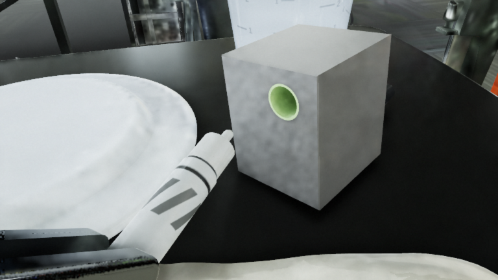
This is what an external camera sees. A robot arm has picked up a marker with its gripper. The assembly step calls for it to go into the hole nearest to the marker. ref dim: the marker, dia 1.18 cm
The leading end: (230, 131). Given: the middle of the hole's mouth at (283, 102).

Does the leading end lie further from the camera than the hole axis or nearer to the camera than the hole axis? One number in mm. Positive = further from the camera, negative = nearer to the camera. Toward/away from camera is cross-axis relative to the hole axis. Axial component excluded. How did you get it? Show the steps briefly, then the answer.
Leading end at (230, 131), hole at (283, 102)
Gap along the axis ≈ 27.6 mm
Pushed straight in, it lands at (285, 99)
Its miss has a component of 3.1 px nearer to the camera
Scale that way ≈ 1.9 px/mm
Offset = 3.1 / 1.9 = 1.6 mm
Answer: -1.6
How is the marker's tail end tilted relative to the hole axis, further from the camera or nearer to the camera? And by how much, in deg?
6° nearer
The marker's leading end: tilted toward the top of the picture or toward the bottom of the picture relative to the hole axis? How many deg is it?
17° up
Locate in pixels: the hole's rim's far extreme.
(273, 108)
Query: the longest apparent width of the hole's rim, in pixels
34
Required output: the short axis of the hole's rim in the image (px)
23
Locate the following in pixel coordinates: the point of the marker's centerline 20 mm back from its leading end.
(196, 175)
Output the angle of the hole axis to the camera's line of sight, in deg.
47
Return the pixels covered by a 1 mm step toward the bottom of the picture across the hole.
2.7
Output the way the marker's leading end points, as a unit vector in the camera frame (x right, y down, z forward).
[0.46, -0.64, 0.62]
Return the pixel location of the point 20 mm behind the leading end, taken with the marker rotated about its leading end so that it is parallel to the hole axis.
(180, 160)
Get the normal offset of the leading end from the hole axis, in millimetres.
1.7
